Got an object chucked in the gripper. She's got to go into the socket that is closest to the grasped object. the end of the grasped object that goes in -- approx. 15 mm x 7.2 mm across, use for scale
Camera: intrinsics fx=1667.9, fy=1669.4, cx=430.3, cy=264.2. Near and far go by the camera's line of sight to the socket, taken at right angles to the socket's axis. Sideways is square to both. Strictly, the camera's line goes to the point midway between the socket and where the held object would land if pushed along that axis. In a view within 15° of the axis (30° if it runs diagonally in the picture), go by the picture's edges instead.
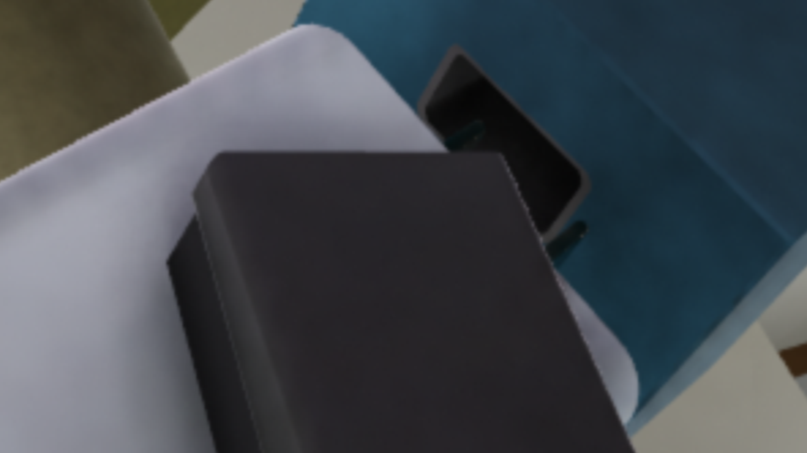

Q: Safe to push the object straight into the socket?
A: Not yet. Move the object 0.47 cm up in the image and 0.19 cm farther from the camera. Then guide it straight in.
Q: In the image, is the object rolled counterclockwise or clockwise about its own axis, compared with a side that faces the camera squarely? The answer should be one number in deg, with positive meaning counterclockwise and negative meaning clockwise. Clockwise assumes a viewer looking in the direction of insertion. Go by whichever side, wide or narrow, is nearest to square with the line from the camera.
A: 14
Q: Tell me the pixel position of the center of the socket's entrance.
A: [501, 145]
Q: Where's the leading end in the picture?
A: [521, 191]
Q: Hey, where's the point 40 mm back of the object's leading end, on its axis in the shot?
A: [216, 400]
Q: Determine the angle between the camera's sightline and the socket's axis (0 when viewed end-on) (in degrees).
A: 44°
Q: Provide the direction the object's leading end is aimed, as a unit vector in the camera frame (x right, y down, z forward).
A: [0.62, -0.43, 0.66]
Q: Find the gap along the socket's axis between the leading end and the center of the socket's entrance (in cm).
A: 0.28 cm
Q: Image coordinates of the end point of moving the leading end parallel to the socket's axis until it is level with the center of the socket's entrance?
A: [540, 179]
